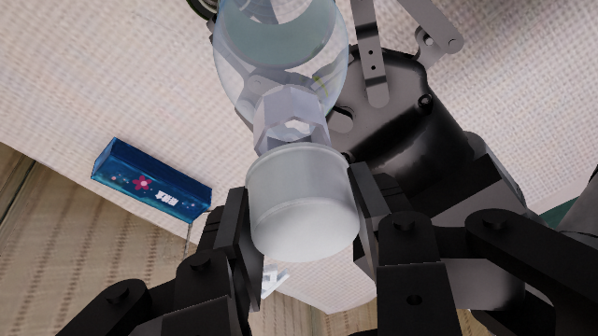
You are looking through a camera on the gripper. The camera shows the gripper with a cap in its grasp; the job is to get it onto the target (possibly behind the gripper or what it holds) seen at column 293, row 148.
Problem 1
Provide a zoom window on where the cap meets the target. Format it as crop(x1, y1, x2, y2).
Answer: crop(180, 90, 360, 270)
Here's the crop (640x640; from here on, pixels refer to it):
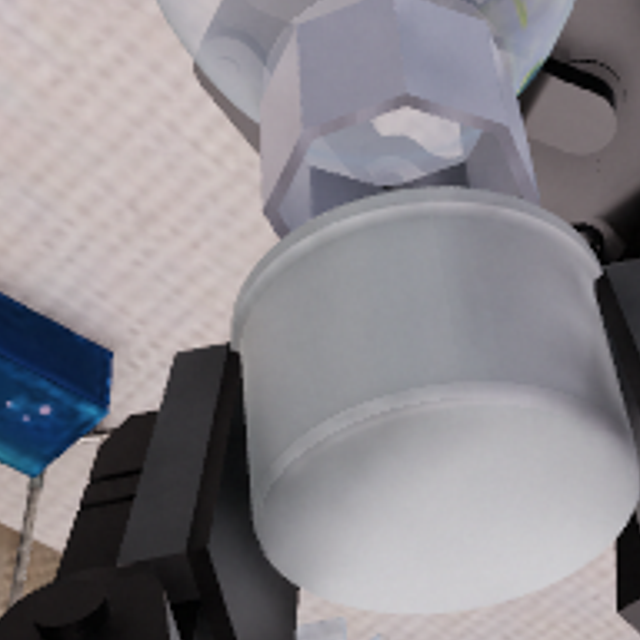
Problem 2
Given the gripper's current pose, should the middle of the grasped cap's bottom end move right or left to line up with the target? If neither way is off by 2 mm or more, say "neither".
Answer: neither
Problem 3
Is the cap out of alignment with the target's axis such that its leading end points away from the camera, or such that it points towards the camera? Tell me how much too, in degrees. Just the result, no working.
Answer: towards, 5 deg
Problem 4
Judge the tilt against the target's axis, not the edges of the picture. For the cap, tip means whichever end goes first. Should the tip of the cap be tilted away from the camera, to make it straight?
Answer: Yes
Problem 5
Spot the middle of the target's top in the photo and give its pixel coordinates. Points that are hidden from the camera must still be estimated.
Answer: (402, 207)
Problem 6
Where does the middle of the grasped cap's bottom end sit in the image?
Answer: (419, 319)
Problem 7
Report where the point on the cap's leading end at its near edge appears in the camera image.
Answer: (404, 186)
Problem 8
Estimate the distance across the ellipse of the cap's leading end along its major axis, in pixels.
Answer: 376 px
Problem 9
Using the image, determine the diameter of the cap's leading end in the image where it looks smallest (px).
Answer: 244 px
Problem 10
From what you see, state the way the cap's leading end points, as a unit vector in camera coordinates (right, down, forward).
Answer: [-0.12, -0.73, 0.67]
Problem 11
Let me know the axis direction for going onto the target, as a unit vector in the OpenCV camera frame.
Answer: [-0.09, -0.68, 0.73]
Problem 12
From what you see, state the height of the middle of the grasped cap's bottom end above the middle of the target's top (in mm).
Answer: 15 mm
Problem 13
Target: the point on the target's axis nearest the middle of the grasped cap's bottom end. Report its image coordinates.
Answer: (415, 316)
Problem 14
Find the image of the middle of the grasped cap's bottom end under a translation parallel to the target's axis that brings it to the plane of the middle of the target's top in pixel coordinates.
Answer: (406, 211)
